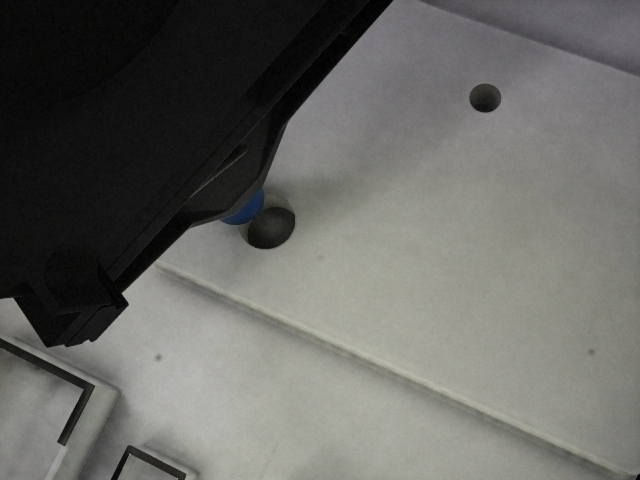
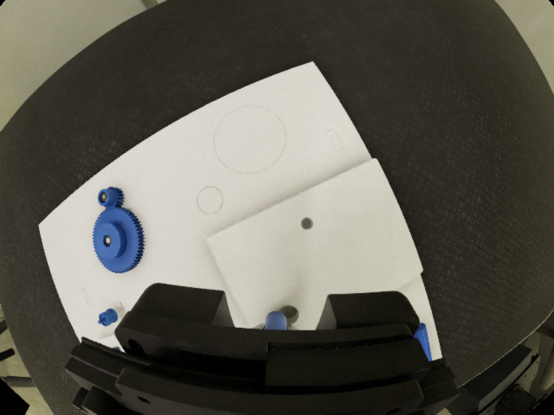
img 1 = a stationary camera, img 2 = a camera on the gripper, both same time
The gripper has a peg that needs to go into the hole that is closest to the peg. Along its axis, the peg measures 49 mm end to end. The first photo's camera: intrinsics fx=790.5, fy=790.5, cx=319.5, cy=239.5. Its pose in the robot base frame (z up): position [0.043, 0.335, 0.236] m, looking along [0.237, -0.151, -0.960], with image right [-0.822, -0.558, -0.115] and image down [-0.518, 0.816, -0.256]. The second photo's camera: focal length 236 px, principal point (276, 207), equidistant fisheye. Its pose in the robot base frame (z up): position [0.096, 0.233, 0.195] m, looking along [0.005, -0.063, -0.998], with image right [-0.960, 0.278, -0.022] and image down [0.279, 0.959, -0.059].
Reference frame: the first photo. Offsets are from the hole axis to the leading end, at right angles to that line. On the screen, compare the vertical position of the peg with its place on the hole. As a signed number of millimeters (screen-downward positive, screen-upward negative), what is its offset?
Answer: -5.5 mm
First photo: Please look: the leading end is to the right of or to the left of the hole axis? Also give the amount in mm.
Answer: 7.9 mm left
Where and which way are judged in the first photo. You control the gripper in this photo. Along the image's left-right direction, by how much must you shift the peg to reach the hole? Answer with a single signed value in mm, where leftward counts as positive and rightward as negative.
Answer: -7.9 mm
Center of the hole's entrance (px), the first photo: (266, 220)
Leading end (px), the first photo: (237, 198)
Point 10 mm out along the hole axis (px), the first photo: (260, 210)
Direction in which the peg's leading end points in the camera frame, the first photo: [0.10, 0.26, 0.96]
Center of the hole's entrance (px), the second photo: (287, 315)
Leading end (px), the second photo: (275, 320)
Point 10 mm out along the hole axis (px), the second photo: (288, 320)
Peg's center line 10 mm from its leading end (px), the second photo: (275, 325)
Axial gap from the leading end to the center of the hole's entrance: 4.5 mm
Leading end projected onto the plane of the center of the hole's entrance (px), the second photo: (275, 318)
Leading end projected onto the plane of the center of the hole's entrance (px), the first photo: (240, 203)
